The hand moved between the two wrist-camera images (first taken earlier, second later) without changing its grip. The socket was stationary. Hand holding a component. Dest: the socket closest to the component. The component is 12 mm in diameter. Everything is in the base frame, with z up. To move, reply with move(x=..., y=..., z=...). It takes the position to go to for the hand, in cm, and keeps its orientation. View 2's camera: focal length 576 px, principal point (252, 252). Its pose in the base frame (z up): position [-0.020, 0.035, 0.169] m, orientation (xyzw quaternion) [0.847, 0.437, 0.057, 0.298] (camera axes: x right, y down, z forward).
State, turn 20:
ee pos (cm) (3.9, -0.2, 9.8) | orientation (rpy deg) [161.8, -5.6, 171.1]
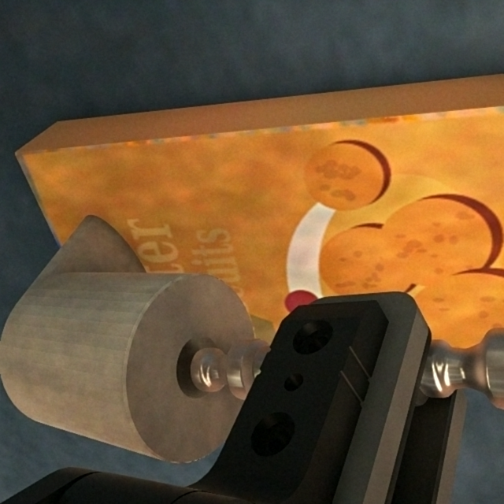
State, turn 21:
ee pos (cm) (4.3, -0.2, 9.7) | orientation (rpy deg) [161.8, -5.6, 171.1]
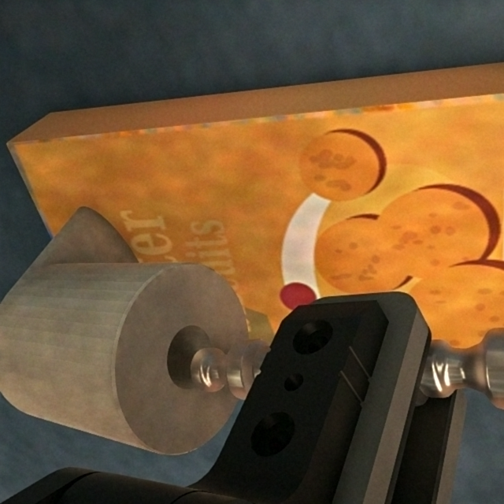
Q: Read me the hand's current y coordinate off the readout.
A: -0.2 cm
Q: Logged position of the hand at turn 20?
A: (3.9, -0.2, 9.8)
